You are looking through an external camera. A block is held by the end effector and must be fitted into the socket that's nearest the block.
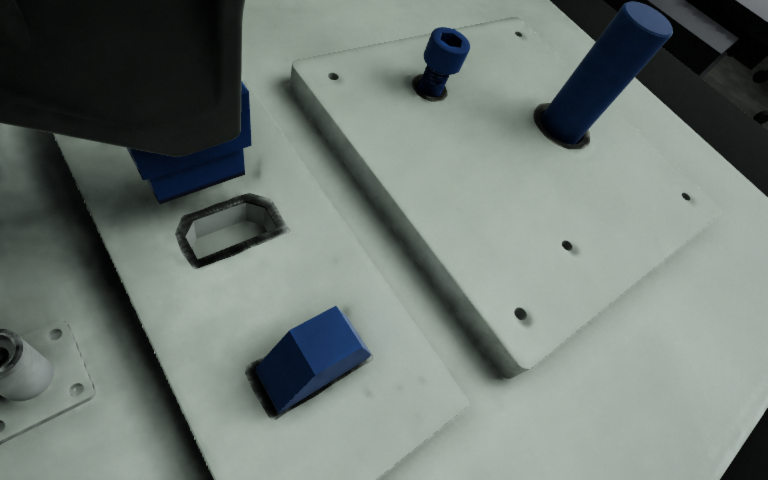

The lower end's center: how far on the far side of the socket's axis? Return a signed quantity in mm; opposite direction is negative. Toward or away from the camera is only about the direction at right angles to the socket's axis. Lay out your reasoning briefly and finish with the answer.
Lower end at [195, 172], socket at [229, 225]
Gap along the axis ≈ 10.6 mm
Pushed straight in, it lands at [199, 201]
Its miss has a component of 25.7 px to the far side
Scale that way ≈ 3.59 px/mm
Offset = 25.7 / 3.59 = 7.2 mm
=> 7.2
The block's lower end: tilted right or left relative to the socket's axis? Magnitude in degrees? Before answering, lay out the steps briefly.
Lower end at [195, 172]
10 mm back along its center line: [188, 141]
If it were straight, that would be at [190, 140]
The difference has a component of 2.9 px left
At about 5.59 px/mm, that's 2.9 / 5.59 = 0.5 mm
Its top leans asin(0.5 / 10) = 3° that way, so its lower end points right
=> right, 3°
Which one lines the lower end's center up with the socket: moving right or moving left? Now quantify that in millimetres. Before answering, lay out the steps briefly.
Lower end at [195, 172], socket at [229, 225]
Gap along the axis ≈ 10.6 mm
Pushed straight in, it lands at [199, 201]
Its miss has a component of 28.5 px left
Scale that way ≈ 4.62 px/mm
Offset = 28.5 / 4.62 = 6.2 mm
=> right, 6.2 mm
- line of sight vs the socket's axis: 33°
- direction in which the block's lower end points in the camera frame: [-0.22, 0.48, 0.85]
